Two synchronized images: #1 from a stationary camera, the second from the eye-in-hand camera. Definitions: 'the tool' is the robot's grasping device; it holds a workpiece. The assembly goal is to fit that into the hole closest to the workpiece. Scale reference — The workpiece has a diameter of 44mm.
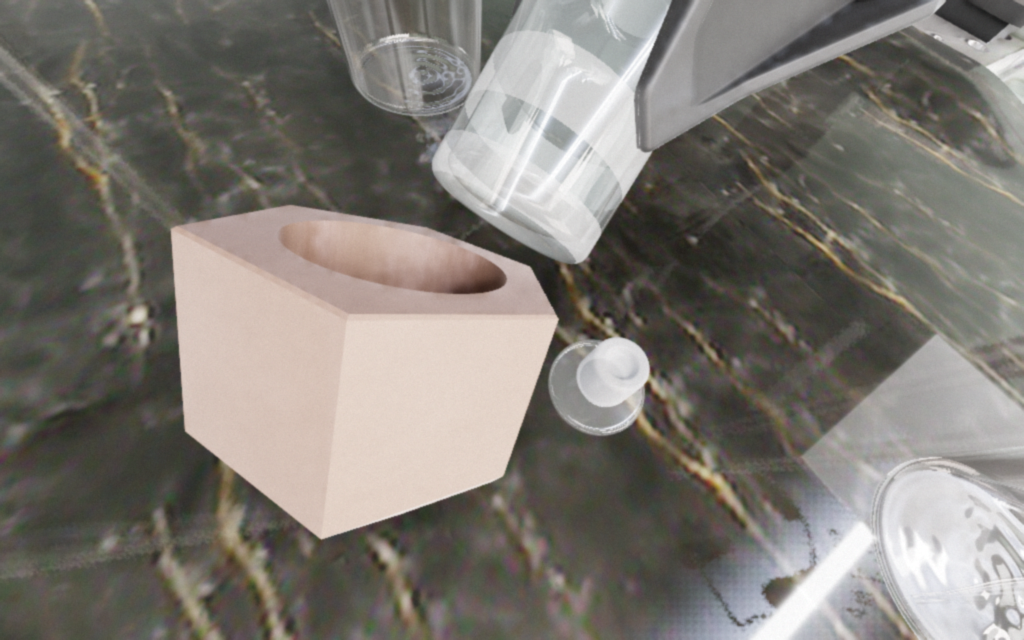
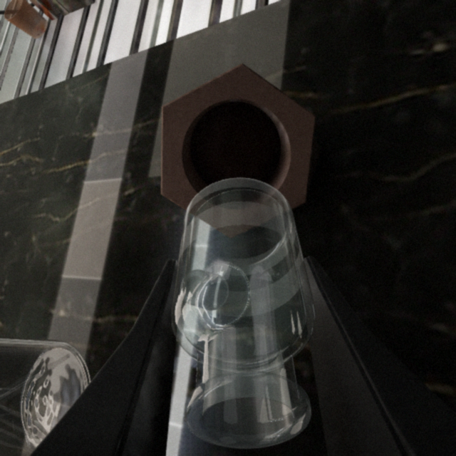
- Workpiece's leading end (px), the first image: (504, 223)
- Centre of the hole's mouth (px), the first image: (404, 252)
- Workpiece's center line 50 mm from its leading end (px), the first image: (612, 42)
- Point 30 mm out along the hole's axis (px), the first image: (431, 93)
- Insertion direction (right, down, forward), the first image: [-0.27, 0.90, 0.35]
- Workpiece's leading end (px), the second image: (238, 221)
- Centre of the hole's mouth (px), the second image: (236, 156)
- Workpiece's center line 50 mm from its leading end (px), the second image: (243, 319)
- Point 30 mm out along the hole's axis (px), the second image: (237, 165)
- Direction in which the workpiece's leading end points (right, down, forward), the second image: [-0.01, -0.62, 0.79]
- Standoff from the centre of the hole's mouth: 10 mm
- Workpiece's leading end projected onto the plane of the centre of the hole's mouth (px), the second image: (238, 215)
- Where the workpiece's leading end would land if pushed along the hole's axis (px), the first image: (495, 260)
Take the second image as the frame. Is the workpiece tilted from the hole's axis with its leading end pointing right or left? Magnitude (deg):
Left, 0.9 deg
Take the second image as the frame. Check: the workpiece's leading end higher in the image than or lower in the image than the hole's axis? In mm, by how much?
Lower, 25 mm
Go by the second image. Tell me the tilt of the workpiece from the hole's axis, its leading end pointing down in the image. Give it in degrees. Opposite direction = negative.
-21.7
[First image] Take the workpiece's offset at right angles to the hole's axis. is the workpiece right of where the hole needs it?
yes
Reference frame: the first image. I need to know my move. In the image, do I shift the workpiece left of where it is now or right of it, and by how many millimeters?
Left of it, 21 mm
